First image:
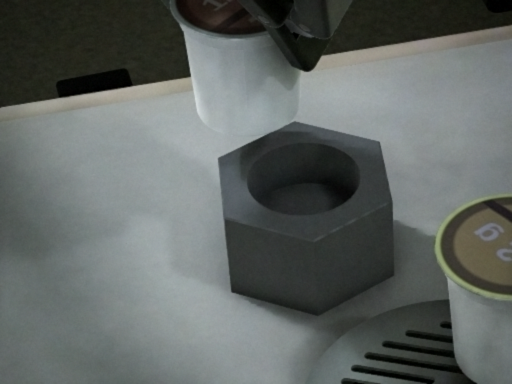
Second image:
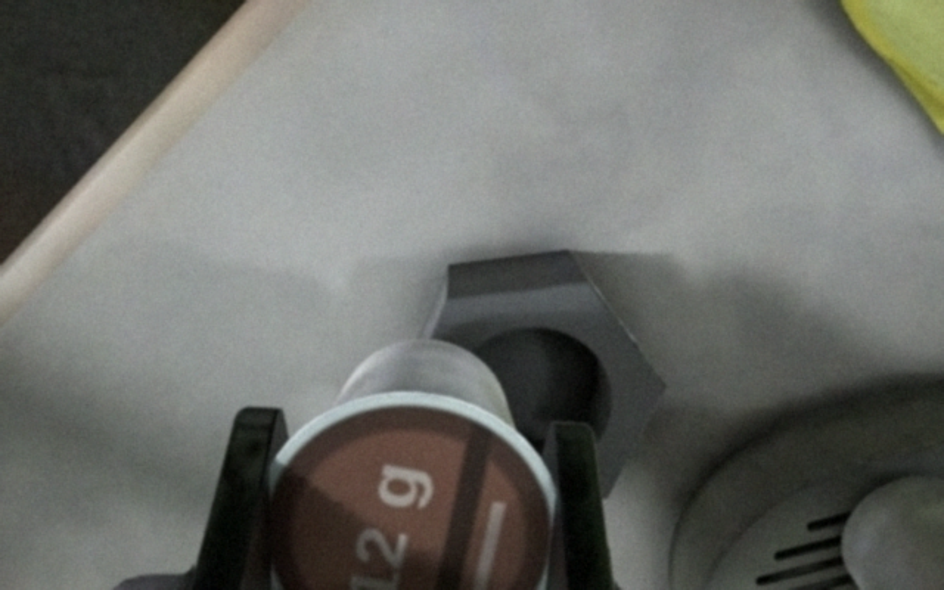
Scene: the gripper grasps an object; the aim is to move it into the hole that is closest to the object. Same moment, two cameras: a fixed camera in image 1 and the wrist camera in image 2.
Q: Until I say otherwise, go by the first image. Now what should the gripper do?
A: Shift the object 0.0173 m to the right and 0.0188 m toward the viewer. Then guide it straight in.
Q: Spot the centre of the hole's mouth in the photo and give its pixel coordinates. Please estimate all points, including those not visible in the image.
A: (303, 178)
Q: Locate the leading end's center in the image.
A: (248, 107)
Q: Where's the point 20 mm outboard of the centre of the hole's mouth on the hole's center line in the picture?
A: (300, 133)
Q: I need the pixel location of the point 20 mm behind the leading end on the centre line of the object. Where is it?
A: (245, 60)
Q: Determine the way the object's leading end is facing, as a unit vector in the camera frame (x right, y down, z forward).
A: [0.05, 0.78, 0.62]
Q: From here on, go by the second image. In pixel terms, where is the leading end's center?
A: (424, 416)
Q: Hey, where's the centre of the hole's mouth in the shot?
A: (530, 404)
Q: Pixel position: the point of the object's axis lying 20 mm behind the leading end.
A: (418, 460)
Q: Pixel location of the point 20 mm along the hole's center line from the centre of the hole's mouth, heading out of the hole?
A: (539, 442)
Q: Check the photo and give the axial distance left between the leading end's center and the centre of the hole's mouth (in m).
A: 0.0184
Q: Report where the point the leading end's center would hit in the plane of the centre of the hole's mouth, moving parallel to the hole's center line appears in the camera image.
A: (427, 383)
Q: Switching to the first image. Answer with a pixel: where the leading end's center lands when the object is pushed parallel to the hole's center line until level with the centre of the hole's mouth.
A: (252, 148)
